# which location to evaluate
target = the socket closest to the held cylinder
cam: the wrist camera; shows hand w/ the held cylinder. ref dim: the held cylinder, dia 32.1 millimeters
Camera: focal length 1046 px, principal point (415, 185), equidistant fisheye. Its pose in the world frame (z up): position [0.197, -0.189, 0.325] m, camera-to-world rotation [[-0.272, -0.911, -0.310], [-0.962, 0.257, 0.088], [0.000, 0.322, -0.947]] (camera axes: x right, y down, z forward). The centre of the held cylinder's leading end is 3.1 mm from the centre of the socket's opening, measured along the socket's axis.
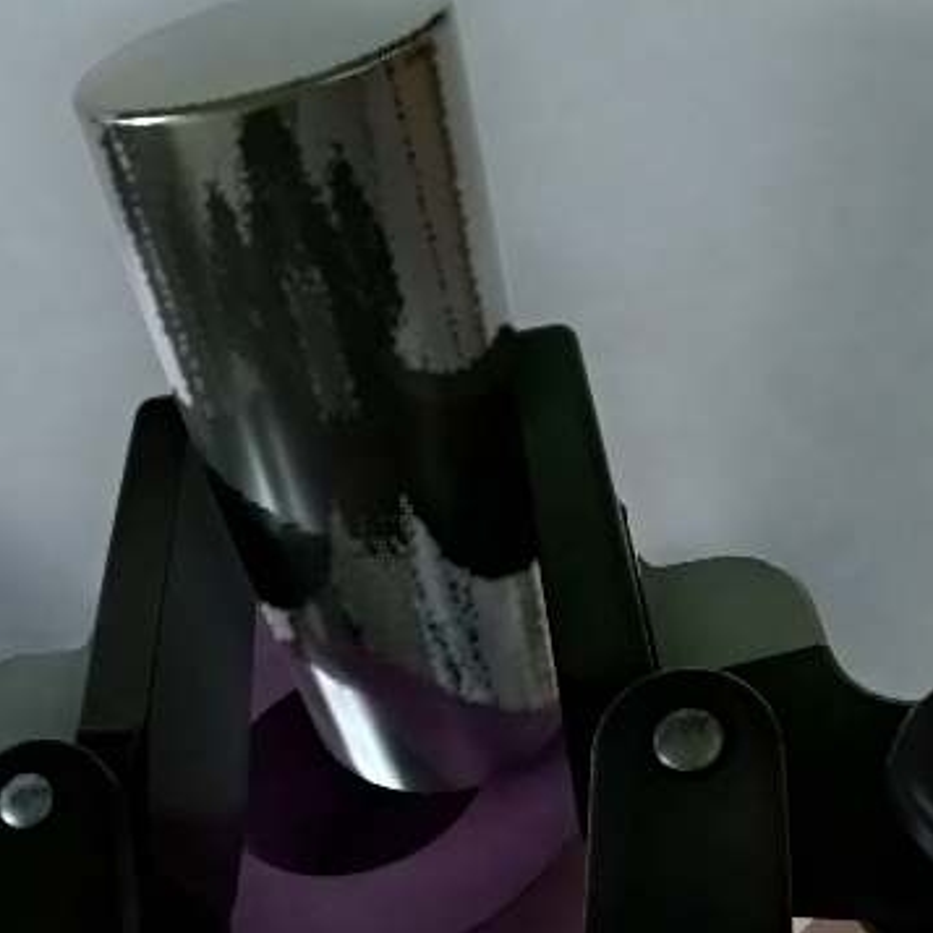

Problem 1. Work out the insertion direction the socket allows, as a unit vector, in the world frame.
[-1.00, -0.02, 0.00]
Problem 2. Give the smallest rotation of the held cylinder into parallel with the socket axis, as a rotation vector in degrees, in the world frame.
[0, 6, 5]
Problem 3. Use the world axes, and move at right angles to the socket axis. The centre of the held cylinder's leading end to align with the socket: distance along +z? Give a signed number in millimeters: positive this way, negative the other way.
+7.0
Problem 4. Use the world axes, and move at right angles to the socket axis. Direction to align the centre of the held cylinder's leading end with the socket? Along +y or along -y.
+y
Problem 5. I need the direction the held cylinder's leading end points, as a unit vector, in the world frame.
[-0.99, 0.08, -0.10]
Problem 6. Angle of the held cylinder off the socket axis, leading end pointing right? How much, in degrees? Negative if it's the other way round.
-3
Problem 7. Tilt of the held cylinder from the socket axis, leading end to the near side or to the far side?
Far side
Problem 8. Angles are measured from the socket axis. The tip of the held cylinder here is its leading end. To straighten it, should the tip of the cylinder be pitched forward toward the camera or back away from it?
The tip should be pitched forward toward the camera.
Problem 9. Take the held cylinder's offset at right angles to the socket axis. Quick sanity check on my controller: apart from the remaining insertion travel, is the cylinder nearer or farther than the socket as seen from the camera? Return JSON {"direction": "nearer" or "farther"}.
{"direction": "farther"}
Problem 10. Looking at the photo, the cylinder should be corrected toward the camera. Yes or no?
Yes
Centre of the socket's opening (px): (353, 761)
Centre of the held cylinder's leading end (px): (443, 686)
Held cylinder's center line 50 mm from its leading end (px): (345, 356)
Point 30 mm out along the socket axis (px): (261, 585)
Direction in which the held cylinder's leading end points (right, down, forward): [0.20, 0.89, 0.41]
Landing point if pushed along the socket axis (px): (450, 702)
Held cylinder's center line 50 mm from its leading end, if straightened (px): (303, 339)
